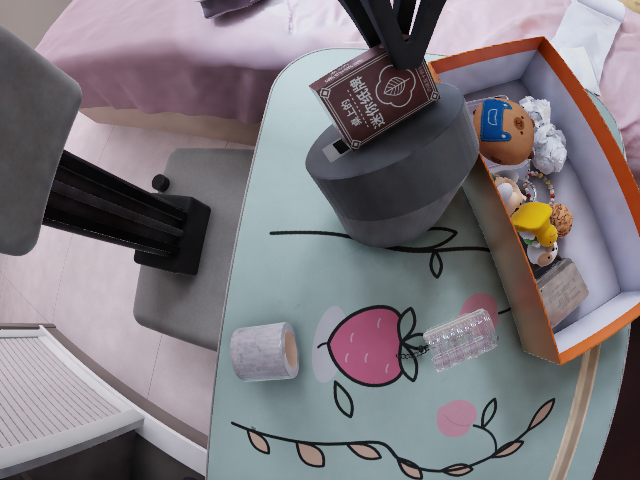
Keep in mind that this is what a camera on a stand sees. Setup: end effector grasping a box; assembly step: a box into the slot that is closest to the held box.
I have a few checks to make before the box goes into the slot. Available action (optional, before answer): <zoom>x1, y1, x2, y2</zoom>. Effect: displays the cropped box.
<zoom>290, 10, 510, 230</zoom>
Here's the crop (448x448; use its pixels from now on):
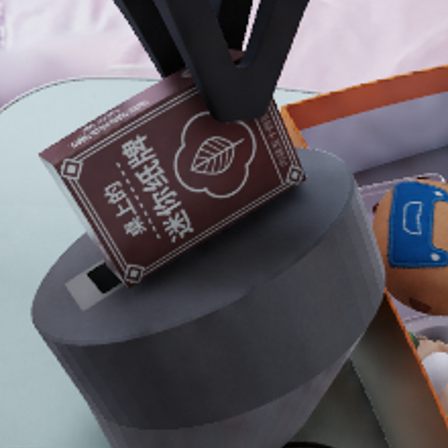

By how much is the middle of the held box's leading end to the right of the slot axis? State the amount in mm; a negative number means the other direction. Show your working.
Leading end at (207, 222), slot at (182, 229)
Gap along the axis ≈ 2.8 mm
Pushed straight in, it lands at (210, 230)
Its miss has a component of 24.3 px right
Scale that way ≈ 3.32 px/mm
Offset = 24.3 / 3.32 = 7.3 mm
Final answer: 7.3

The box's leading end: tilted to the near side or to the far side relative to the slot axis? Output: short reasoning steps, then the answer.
If it were straight, the box would be seen about 68° from end-on
It's seen about 64° from end-on
Its rear end leans 68 - 64 = 4° to the near side, so its leading end points to the far side
Final answer: far side

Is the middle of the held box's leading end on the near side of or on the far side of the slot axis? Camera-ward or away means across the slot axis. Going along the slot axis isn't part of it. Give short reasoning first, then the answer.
Leading end at (207, 222), slot at (182, 229)
Gap along the axis ≈ 2.8 mm
Pushed straight in, it lands at (210, 230)
Its miss has a component of 13.4 px to the near side
Scale that way ≈ 1.25 px/mm
Offset = 13.4 / 1.25 = 10.7 mm
Final answer: near side

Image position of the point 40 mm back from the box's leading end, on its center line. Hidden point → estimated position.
(145, 102)

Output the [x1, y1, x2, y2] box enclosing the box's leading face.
[108, 166, 307, 289]

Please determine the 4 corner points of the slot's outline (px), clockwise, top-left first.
(85, 273), (252, 174), (284, 185), (102, 294)

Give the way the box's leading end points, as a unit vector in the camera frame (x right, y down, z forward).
[0.50, 0.62, 0.61]

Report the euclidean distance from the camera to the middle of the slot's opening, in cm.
20.7 cm
